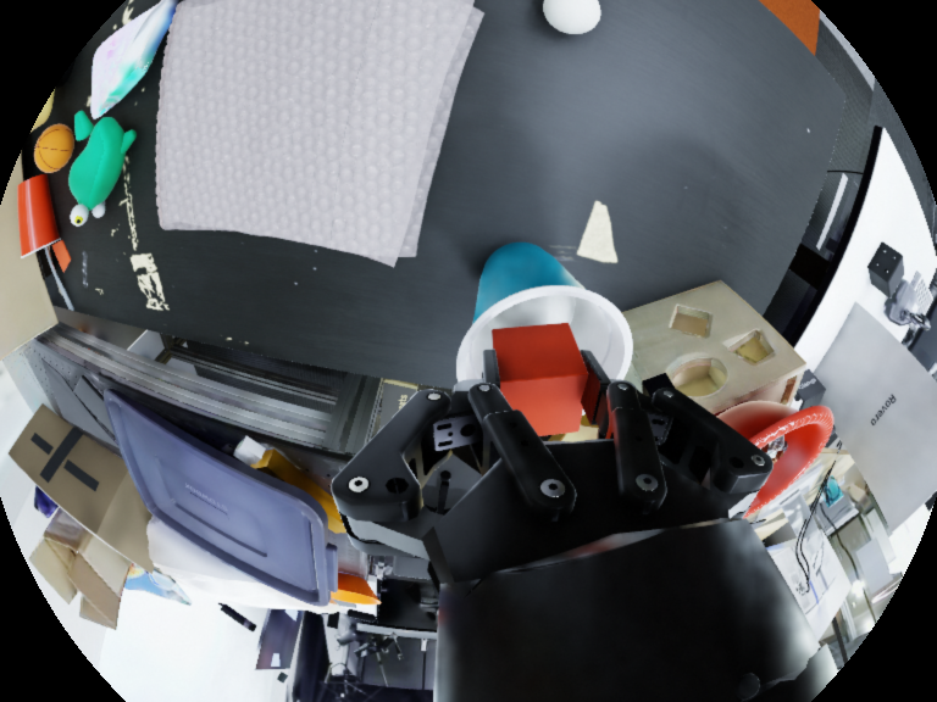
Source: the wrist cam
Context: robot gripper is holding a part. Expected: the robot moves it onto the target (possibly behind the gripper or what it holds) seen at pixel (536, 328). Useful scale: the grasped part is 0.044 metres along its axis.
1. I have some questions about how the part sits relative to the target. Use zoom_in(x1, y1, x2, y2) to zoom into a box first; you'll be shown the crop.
zoom_in(460, 290, 600, 430)
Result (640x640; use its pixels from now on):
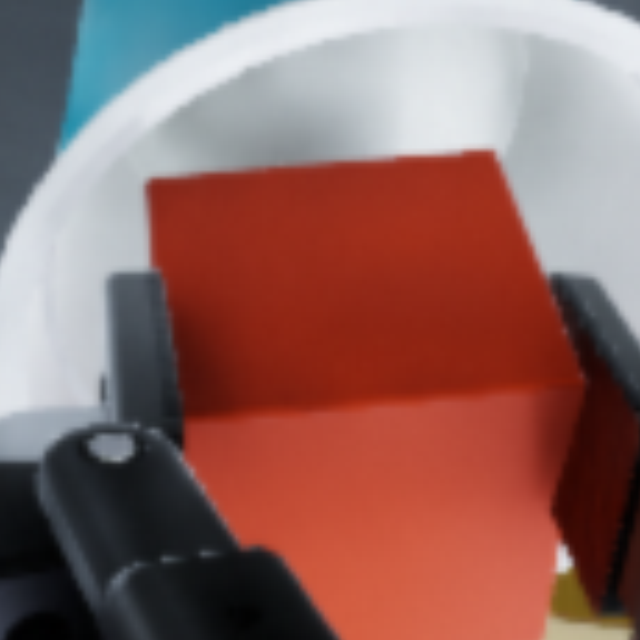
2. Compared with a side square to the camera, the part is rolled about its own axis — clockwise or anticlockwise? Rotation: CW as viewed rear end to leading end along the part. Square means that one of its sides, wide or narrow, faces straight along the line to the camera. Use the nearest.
Clockwise
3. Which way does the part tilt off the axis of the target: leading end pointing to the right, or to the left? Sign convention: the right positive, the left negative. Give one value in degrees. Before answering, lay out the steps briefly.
Leading end at (323, 299)
30 mm back along its center line: (356, 460)
If it were straight, that would be at (362, 458)
The difference has a component of 6.3 px to the left
At about 8.6 px/mm, that's 6.3 / 8.6 = 0.7 mm
Its rear end leans asin(0.7 / 30) = 1° that way, so its leading end points to the right
=> 1
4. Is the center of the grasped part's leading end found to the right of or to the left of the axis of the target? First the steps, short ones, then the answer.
Leading end at (323, 299), target at (350, 173)
Gap along the axis ≈ 24.1 mm
Pushed straight on, it lands at (297, 195)
Its miss has a component of 57.0 px to the left
Scale that way ≈ 6.98 px/mm
Offset = 57.0 / 6.98 = 8.2 mm
=> Left
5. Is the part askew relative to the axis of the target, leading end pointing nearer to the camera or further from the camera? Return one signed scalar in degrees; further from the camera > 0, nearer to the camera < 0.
0
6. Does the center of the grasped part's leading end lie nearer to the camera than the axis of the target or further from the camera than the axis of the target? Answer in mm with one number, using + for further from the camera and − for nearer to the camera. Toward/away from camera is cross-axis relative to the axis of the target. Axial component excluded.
1.2
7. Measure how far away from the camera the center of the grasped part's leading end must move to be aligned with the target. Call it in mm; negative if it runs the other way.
-1.2
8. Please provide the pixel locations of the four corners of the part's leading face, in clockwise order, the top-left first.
(143, 175), (495, 145), (477, 406), (168, 434)
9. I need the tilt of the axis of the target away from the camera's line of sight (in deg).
35 deg
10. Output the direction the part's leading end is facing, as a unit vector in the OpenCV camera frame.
[0.01, -0.61, 0.79]
